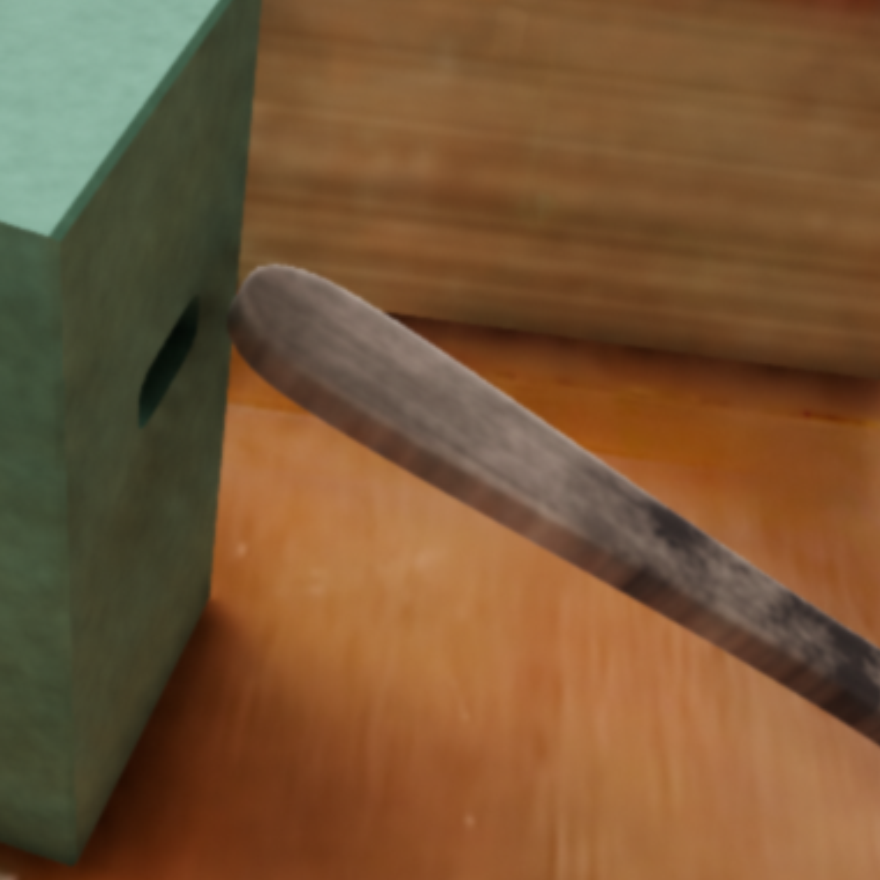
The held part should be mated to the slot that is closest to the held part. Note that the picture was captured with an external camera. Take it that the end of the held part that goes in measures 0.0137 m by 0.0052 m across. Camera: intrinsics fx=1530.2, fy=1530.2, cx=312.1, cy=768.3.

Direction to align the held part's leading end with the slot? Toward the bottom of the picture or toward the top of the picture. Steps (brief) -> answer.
Leading end at (237, 293), slot at (169, 360)
Gap along the axis ≈ 3.2 mm
Pushed straight in, it lands at (204, 283)
Its miss has a component of 84.5 px toward the top of the picture
Scale that way ≈ 11.19 px/mm
Offset = 84.5 / 11.19 = 7.6 mm
So: Down
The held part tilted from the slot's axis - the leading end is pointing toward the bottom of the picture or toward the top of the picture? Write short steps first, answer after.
Leading end at (237, 293)
50 mm back along its center line: (670, 565)
If it were straight, that would be at (758, 454)
The difference has a component of 134.0 px toward the bottom of the picture
At about 10.83 px/mm, that's 134.0 / 10.83 = 12.4 mm
Its tail end leans asin(12.4 / 50) = 14° that way, so its leading end points toward the top of the picture
So: Up
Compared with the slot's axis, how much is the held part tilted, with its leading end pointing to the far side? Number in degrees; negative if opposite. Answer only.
-14
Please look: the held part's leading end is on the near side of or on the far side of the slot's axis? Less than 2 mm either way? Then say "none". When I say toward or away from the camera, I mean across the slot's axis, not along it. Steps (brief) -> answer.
Leading end at (237, 293), slot at (169, 360)
Gap along the axis ≈ 3.2 mm
Pushed straight in, it lands at (204, 283)
Its miss has a component of 14.0 px to the far side
Scale that way ≈ 2.72 px/mm
Offset = 14.0 / 2.72 = 5.1 mm
So: Far side
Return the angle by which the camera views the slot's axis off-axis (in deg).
75 deg
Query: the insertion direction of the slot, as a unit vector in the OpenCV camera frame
[-0.94, -0.32, 0.09]
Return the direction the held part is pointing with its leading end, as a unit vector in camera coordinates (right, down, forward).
[-0.85, -0.48, -0.20]
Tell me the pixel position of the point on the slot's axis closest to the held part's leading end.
(202, 371)
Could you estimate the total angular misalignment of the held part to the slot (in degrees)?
20 deg
